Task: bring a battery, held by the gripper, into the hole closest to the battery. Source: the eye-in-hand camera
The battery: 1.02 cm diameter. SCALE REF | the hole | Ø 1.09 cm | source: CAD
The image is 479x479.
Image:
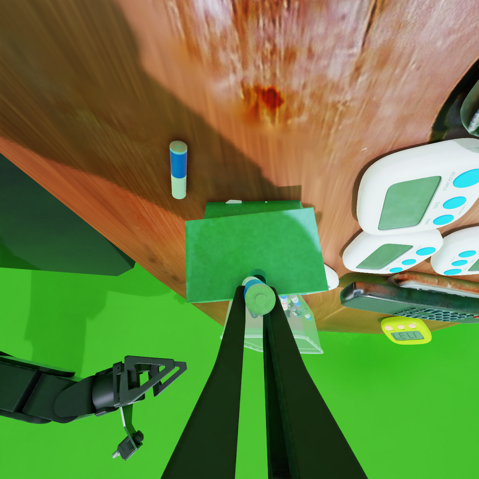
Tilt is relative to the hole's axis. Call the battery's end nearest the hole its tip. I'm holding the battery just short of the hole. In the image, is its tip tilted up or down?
Up
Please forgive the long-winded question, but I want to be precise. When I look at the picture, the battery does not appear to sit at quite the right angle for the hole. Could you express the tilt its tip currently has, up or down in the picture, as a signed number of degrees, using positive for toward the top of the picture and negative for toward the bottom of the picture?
+10°
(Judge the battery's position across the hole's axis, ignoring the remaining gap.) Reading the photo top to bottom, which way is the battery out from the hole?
Toward the bottom
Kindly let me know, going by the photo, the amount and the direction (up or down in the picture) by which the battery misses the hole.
Down, 4.0 mm
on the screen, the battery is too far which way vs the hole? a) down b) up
a
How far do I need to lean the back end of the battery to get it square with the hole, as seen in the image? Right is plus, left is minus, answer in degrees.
-6°
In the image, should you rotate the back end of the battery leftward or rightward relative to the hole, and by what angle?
Leftward, 6°
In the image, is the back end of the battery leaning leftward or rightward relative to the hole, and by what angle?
Rightward, 6°
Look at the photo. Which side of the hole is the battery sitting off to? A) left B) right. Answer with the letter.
A
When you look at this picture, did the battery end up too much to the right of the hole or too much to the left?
left
